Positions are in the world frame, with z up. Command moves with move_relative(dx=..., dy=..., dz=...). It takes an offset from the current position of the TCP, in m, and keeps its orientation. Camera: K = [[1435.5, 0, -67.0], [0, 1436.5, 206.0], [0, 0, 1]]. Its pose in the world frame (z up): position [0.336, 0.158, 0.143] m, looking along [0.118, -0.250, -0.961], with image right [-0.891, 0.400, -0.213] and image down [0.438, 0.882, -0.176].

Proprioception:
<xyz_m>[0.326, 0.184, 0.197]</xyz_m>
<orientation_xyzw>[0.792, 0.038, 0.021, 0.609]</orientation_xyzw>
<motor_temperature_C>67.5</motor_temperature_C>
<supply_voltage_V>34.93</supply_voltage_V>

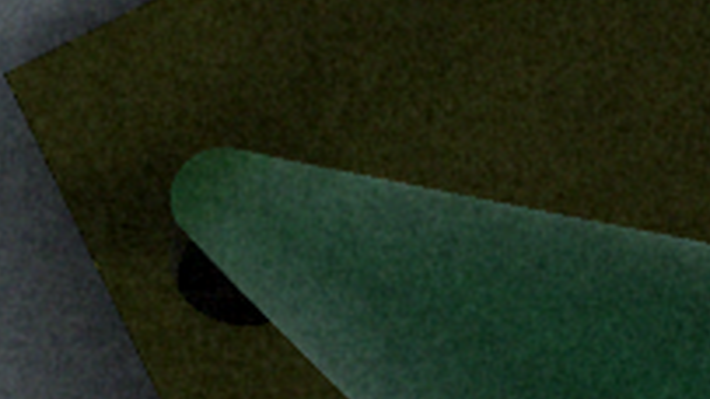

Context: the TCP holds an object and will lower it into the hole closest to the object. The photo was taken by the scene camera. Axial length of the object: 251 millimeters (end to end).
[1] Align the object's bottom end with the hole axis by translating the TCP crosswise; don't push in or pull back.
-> move_relative(dx=0.000, dy=0.004, dz=0.000)
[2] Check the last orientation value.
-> [0.792, 0.038, 0.021, 0.609]
